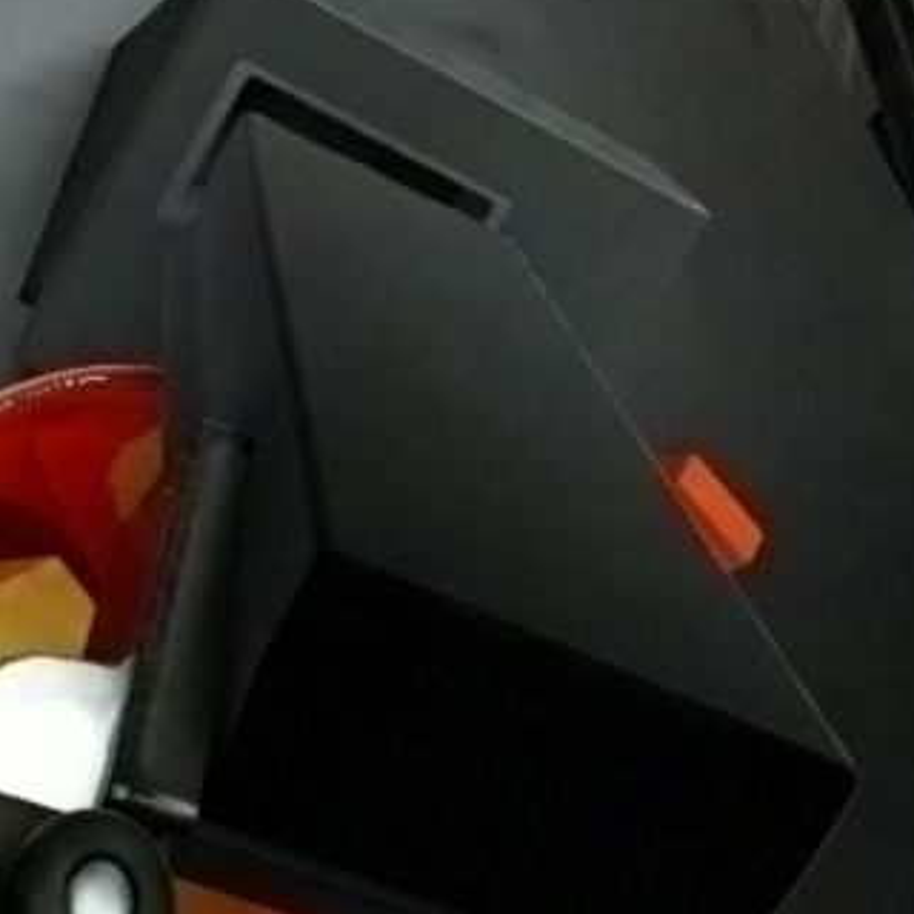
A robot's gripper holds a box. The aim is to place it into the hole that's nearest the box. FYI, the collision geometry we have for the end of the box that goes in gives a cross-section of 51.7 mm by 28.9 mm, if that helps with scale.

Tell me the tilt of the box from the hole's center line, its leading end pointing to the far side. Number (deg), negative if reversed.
-3
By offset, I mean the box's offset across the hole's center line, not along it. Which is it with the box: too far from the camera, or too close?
Too close to the camera, 1 mm.
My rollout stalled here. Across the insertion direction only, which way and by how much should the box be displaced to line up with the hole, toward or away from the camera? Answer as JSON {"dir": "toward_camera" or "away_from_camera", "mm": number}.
{"dir": "away_from_camera", "mm": 1}
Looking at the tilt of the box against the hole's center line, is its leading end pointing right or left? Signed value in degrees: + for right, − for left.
-2
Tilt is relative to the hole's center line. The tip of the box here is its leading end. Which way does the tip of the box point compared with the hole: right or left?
Left
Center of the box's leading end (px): [341, 246]
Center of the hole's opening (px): [335, 208]
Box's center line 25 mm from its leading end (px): [359, 306]
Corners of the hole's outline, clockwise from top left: [249, 72], [496, 203], [418, 337], [170, 213]
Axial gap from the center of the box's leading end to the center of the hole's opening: 25 mm
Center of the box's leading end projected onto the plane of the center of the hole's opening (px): [332, 204]
